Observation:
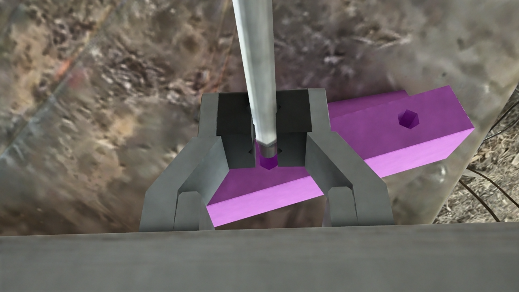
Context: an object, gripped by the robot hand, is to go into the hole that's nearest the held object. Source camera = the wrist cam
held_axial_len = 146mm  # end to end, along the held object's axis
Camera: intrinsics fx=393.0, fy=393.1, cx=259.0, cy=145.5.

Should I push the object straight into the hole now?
No. Shift the object 8 mm farther from the camera. Then guide it straight in.
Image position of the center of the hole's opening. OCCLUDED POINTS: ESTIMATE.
(268, 159)
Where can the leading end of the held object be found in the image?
(268, 150)
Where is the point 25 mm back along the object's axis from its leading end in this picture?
(265, 120)
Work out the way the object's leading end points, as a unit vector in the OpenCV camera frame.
[0.06, 0.39, 0.92]
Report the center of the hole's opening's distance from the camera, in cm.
17.2 cm
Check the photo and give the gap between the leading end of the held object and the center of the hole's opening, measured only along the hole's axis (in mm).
27
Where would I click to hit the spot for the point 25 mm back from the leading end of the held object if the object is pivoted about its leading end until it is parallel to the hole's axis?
(265, 118)
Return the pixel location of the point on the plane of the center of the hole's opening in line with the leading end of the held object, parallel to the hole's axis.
(270, 175)
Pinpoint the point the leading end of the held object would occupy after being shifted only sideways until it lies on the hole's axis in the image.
(266, 132)
